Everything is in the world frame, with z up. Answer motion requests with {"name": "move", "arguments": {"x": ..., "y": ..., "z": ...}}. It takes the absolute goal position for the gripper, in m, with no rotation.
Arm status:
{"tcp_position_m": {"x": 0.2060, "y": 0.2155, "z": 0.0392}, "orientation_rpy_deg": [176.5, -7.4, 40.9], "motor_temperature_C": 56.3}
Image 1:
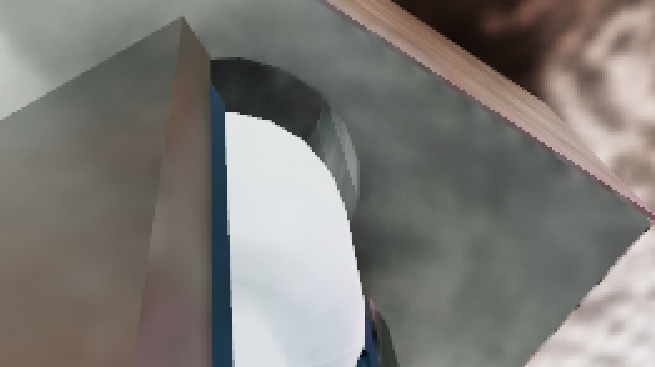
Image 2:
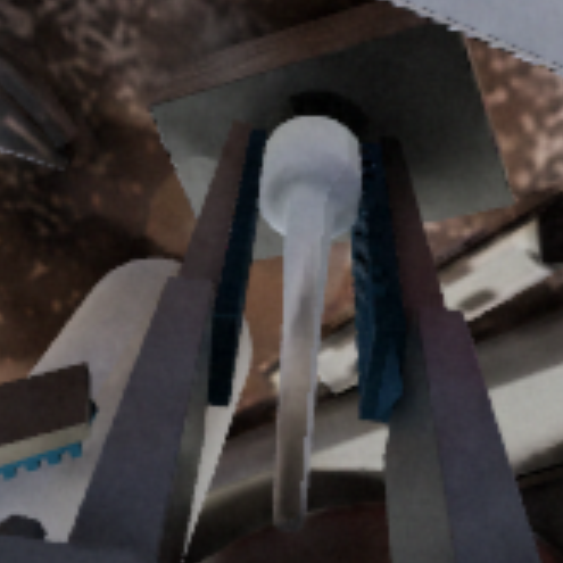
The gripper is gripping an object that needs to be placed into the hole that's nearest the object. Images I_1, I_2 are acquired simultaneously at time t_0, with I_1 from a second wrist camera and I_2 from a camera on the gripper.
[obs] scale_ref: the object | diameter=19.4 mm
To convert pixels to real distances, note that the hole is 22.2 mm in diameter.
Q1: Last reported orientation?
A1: [176.5, -7.4, 40.9]

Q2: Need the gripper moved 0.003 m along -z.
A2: {"name": "move", "arguments": {"x": 0.2060, "y": 0.2155, "z": 0.0362}}
